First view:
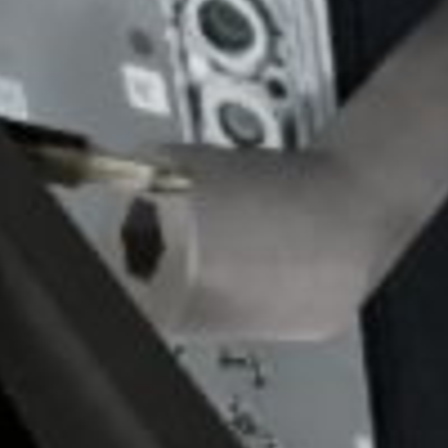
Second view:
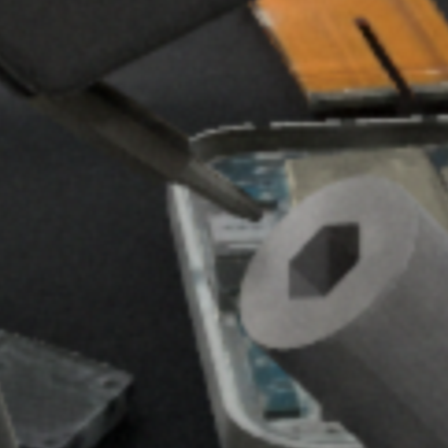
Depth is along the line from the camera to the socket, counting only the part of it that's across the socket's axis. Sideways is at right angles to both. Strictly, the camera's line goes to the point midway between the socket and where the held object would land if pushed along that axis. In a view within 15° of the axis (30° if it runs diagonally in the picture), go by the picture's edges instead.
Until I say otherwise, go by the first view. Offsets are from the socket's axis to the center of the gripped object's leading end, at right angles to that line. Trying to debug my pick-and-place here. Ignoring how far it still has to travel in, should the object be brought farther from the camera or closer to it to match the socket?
Farther

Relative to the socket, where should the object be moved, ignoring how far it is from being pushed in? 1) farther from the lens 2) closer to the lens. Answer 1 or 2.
1

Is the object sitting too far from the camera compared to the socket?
No

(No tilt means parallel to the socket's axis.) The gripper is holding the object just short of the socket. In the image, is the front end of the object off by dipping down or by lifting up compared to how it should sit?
down

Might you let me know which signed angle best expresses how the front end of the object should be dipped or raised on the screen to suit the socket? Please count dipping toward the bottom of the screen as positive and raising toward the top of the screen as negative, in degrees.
-9°

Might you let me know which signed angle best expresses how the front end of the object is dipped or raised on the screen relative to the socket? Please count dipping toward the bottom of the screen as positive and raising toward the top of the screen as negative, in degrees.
+9°

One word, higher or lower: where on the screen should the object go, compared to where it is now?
lower

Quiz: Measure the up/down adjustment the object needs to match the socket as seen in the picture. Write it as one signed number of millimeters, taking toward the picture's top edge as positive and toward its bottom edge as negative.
-4 mm

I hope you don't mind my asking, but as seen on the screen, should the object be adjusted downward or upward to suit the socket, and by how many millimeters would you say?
Downward, 4 mm

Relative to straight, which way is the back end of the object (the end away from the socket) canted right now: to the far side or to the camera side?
Far side
